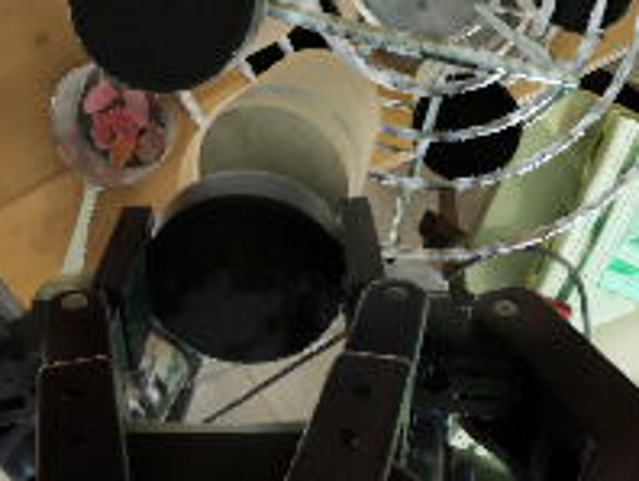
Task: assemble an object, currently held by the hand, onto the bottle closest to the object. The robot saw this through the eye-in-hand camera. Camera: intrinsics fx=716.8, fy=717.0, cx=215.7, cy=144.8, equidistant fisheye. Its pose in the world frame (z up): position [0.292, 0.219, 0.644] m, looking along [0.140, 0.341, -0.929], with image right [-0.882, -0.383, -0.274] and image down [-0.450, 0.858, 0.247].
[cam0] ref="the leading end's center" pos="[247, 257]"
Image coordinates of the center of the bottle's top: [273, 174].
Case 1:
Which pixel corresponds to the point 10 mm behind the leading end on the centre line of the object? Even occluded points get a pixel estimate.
[244, 282]
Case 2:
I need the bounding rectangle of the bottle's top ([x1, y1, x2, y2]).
[200, 98, 350, 245]
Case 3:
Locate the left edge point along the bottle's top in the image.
[199, 168]
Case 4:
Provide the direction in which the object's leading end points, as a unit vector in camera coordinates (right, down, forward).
[0.09, -0.40, 0.91]
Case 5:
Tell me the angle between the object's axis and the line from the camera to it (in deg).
33°
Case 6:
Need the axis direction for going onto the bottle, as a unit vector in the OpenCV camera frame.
[0.27, -0.25, 0.93]
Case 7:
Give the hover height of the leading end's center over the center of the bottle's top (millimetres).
16.8 mm
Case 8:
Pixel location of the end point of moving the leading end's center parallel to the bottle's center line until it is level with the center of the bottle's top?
[262, 231]
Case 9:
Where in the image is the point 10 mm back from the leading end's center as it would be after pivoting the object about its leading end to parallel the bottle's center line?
[236, 275]
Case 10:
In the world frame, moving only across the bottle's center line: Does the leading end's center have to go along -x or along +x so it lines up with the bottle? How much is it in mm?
+x, 3.8 mm
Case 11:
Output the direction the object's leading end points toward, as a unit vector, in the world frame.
[0.22, -0.06, -0.97]
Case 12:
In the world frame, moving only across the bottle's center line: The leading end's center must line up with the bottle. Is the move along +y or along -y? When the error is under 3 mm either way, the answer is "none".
-y
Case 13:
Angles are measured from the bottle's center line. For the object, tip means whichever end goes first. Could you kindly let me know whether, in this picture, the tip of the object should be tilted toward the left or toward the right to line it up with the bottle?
The tip should be tilted toward the right.
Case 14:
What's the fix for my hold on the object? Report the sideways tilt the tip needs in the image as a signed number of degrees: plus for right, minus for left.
10°
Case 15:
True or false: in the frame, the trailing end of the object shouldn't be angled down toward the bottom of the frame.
True
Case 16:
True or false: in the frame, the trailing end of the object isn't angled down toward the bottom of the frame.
False
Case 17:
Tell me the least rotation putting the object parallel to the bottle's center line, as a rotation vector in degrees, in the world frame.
[4, 13, 0]
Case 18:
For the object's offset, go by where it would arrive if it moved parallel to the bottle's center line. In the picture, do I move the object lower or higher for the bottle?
Move it higher in the picture.
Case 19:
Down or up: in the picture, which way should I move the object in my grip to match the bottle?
up
